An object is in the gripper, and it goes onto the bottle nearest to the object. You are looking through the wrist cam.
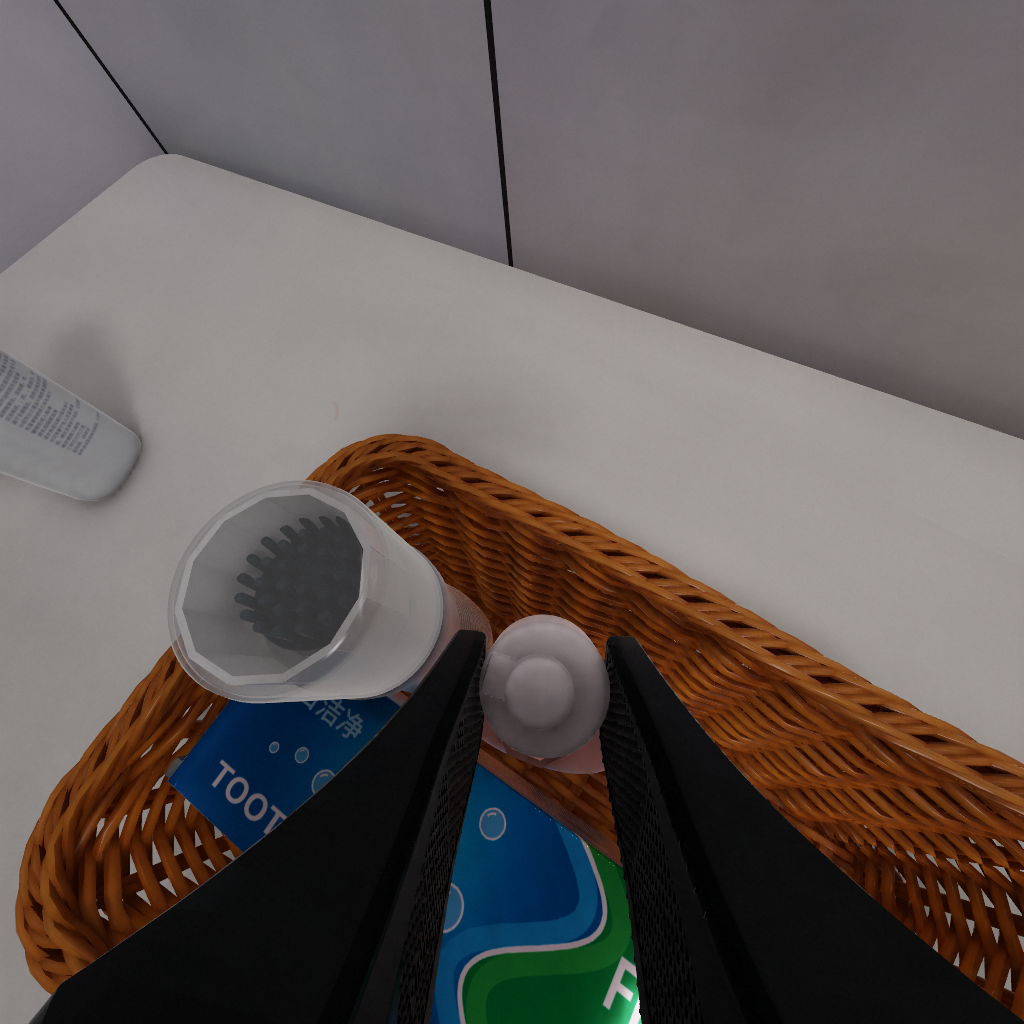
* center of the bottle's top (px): (537, 717)
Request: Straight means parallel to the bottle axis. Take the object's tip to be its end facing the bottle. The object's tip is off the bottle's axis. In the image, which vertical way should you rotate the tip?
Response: Down
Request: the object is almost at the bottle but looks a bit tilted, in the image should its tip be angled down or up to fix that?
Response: its tip should be angled down.
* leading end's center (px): (543, 671)
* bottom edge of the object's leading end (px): (545, 731)
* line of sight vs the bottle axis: 4 deg
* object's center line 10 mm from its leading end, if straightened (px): (542, 670)
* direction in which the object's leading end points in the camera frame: [0.07, 0.13, 0.99]
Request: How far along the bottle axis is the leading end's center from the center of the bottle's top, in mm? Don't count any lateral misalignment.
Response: Can't tell exactly from nearly end-on: roughly 3 to 14 mm. A look from the side would help.
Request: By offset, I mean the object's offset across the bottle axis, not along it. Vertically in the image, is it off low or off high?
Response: High
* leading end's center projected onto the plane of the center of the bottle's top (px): (544, 672)
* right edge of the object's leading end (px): (600, 671)
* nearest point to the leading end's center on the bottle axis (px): (536, 719)
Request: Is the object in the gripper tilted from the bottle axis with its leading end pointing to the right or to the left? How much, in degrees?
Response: 1 deg left
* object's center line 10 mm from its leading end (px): (543, 683)
